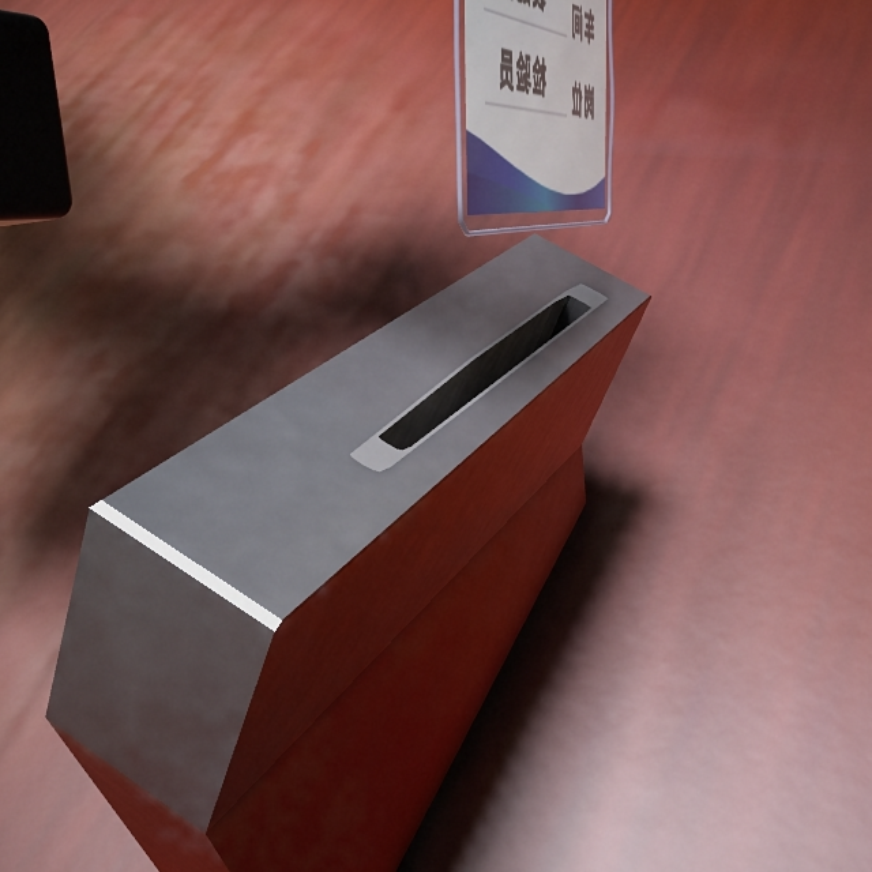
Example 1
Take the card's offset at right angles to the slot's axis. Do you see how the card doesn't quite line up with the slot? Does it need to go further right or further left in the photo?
It needs to go further right.

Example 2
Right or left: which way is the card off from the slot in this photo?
It's off to the left.

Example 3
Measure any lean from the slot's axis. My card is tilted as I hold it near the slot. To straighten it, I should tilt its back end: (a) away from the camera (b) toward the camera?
b

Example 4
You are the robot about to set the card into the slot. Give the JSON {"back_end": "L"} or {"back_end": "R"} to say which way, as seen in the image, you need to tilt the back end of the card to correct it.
{"back_end": "R"}
